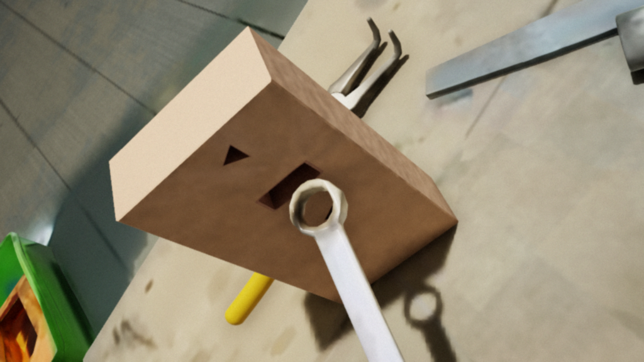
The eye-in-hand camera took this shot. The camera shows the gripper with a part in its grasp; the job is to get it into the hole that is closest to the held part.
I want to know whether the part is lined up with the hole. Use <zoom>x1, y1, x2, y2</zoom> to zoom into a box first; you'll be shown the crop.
<zoom>100, 2, 460, 362</zoom>
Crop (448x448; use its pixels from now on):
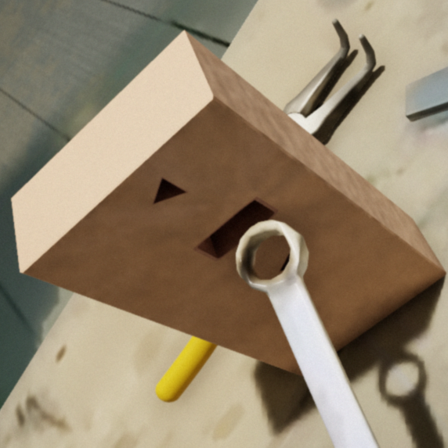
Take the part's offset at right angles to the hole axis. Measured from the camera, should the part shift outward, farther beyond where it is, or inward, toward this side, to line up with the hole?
Outward
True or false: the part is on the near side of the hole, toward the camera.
True
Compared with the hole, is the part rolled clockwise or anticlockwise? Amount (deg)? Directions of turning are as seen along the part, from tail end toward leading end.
6.7° clockwise
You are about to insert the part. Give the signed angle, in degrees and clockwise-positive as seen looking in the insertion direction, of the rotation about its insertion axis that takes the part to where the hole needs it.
-6.7°
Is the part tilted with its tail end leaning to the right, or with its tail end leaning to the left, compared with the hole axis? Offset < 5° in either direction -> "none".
none
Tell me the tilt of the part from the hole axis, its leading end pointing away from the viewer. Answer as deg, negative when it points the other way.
-16.1
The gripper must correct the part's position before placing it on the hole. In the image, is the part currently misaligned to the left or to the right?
To the right
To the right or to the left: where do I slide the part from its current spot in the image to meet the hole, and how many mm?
To the left, 5 mm
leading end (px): (259, 227)
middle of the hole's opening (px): (236, 230)
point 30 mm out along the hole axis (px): (275, 329)
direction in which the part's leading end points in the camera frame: [-0.39, -0.84, 0.38]
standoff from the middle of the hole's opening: 4 mm
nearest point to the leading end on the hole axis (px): (240, 241)
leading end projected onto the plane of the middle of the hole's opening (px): (254, 216)
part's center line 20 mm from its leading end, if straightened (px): (286, 292)
